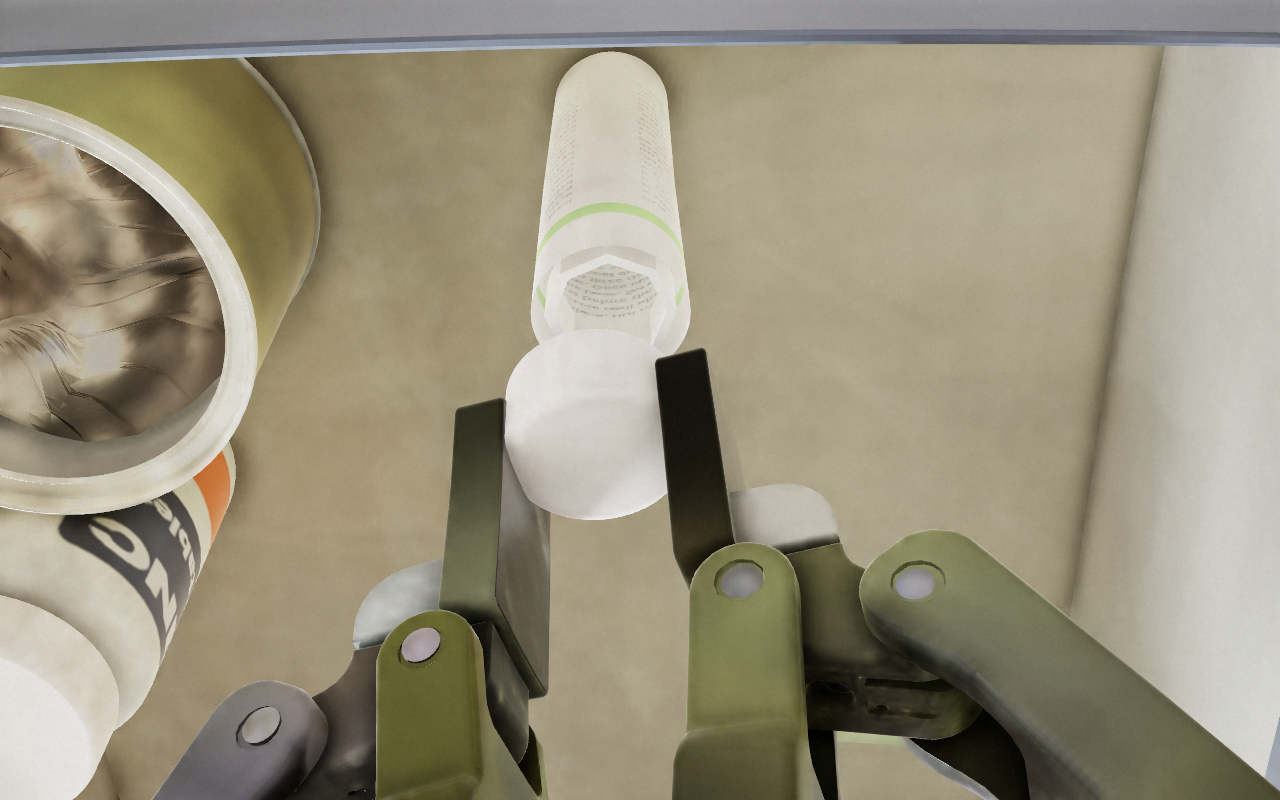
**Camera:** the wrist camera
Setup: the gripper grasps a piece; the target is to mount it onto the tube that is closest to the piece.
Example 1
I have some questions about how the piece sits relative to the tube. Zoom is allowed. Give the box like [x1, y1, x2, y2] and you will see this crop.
[330, 200, 680, 550]
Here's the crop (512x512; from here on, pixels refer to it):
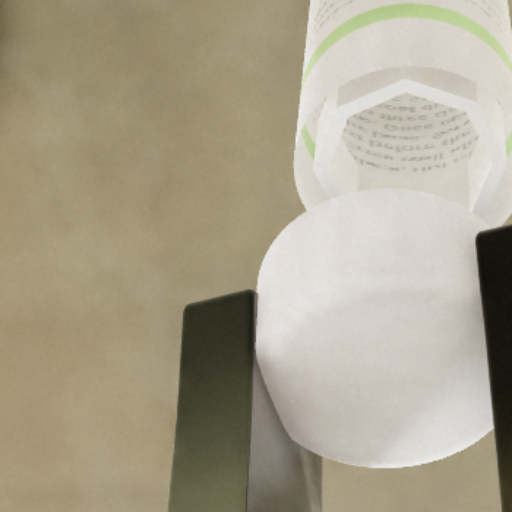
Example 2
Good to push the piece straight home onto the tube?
No. Swing the piece's tail end 2° left and 5° toward the camera, pivoting on its leading end. Move the piece 2.1 mm right and 5.5 mm toward the camera. Then push it straight on.
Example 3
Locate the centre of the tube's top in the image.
(410, 167)
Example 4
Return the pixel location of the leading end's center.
(386, 289)
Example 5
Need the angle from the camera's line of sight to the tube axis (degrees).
28°
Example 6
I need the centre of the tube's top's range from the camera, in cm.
19.9 cm
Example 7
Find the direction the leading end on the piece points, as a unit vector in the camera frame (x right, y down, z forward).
[-0.05, -0.59, 0.80]
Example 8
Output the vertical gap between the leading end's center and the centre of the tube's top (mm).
15.0 mm
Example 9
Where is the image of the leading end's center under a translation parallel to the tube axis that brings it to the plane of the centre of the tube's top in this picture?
(388, 213)
